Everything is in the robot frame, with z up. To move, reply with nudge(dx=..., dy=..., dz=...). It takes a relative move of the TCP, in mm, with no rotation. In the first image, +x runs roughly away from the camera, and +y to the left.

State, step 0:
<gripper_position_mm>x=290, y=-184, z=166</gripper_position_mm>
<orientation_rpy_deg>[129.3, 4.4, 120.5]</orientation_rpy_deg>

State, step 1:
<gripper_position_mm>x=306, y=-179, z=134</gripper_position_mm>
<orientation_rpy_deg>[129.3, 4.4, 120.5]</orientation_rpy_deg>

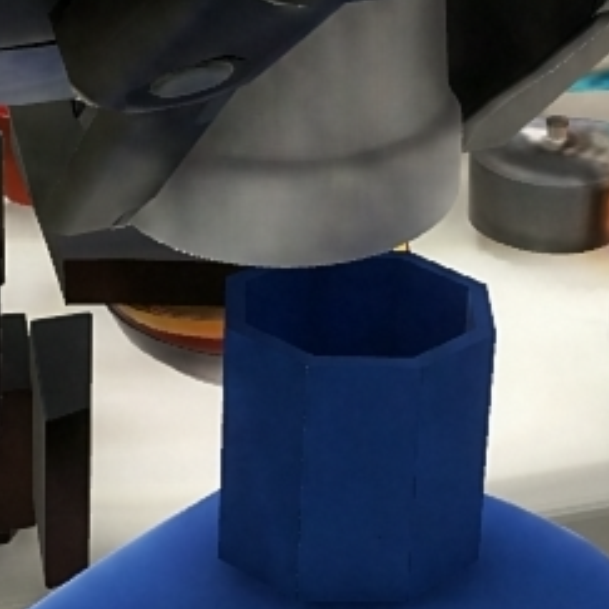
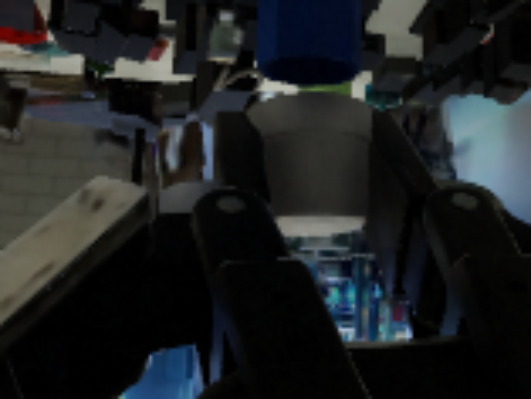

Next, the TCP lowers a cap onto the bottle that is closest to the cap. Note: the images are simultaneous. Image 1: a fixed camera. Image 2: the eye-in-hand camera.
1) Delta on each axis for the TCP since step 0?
x=16, y=5, z=-32
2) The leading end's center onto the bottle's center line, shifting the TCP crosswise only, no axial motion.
nudge(dx=-8, dy=-7, dz=0)
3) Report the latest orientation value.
[129.3, 4.4, 120.5]
